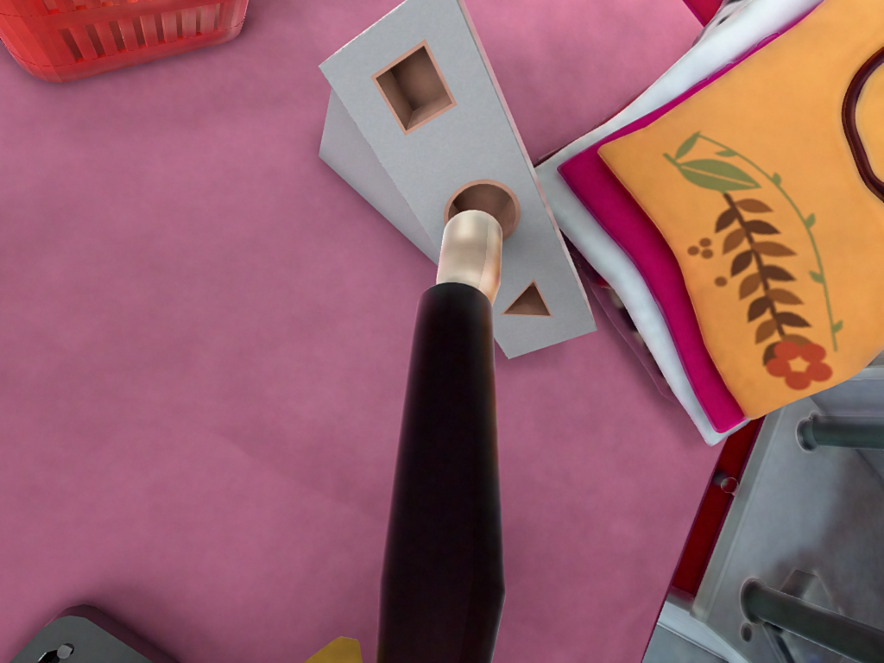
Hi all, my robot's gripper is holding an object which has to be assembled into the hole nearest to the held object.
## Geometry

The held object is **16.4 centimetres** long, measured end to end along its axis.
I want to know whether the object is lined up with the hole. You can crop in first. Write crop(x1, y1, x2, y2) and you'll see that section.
crop(330, 120, 600, 390)
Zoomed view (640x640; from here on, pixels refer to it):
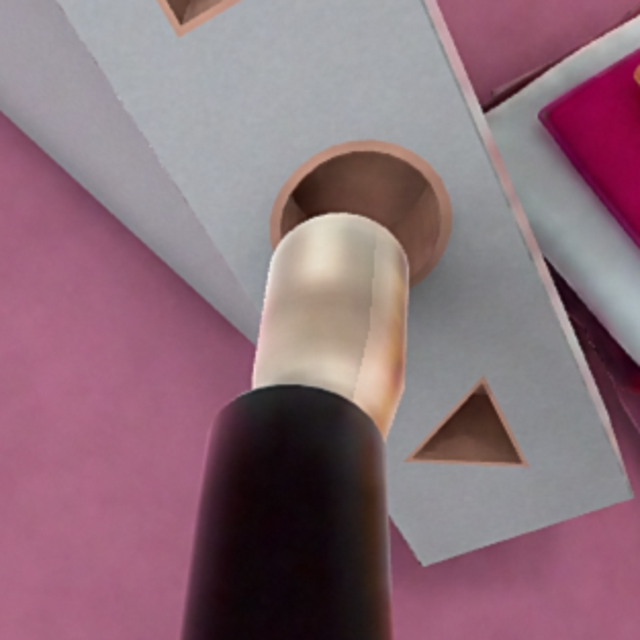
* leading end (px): (338, 271)
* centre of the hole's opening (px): (359, 227)
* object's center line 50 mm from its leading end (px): (334, 474)
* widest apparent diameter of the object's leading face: 137 px
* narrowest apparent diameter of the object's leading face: 118 px
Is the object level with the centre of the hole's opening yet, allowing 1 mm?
no
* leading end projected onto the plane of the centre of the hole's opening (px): (338, 226)
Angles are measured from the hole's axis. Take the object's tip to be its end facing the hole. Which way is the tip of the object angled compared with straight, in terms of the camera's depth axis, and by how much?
Toward the camera, 2°
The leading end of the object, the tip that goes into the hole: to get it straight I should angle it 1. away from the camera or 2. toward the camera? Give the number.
1
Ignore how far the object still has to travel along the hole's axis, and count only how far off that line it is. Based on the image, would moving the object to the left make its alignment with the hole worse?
Yes
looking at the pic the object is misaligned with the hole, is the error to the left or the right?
to the left
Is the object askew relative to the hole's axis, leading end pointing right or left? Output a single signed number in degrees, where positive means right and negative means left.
0
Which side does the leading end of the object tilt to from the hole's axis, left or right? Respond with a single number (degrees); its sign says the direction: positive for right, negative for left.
0
